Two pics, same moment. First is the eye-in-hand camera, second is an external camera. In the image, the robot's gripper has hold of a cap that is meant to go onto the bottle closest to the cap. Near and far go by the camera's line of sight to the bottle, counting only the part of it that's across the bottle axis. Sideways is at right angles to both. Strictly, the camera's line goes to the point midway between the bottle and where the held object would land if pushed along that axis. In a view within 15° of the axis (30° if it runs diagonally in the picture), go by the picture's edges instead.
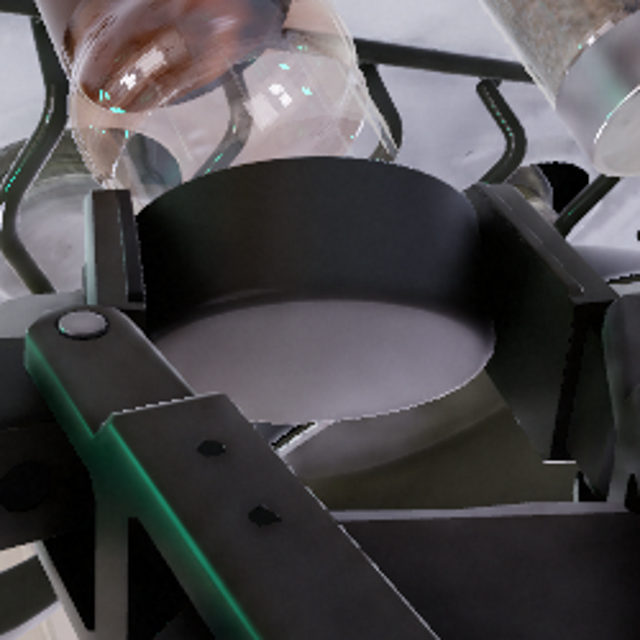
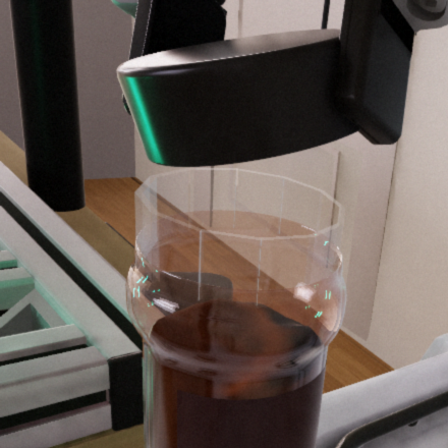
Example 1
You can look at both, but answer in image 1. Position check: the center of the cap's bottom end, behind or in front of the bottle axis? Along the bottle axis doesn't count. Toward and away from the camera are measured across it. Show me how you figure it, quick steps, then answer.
Image 1: leading end at (297, 243), bottle at (268, 204)
Image 2: leading end at (265, 134), bottle at (247, 200)
Let g be the gap along the axis, d the offset away from image 1's camera, and s the offset to the right in image 1
s ≈ 1.2 mm
In image 1 it looks 6.8 mm out along the axis: 0.87 g + 0.5 d = 6.8
In image 2 it looks 15.4 mm out along the axis: 0.94 g - 0.34 d - 0.07 s = 15.4
Solving: g = 13.1 mm, d = -9.2 mm
=> In front

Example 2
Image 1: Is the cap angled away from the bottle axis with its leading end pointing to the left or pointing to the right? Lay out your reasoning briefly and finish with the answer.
Leading end at (297, 243)
10 mm back along its center line: (303, 307)
If it were straight, that would be at (327, 300)
The difference has a component of 24.9 px to the left
At about 7.25 px/mm, that's 24.9 / 7.25 = 3.4 mm
Its back end leans asin(3.4 / 10) = 20° that way, so its leading end points to the right
=> Right
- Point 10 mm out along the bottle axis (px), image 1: (294, 255)
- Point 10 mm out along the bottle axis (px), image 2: (250, 157)
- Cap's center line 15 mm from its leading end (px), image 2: (245, 65)
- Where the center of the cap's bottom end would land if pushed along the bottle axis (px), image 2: (261, 188)
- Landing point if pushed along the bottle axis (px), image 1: (261, 173)

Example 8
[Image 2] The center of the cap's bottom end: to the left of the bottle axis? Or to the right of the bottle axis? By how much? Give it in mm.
Right, 2.9 mm
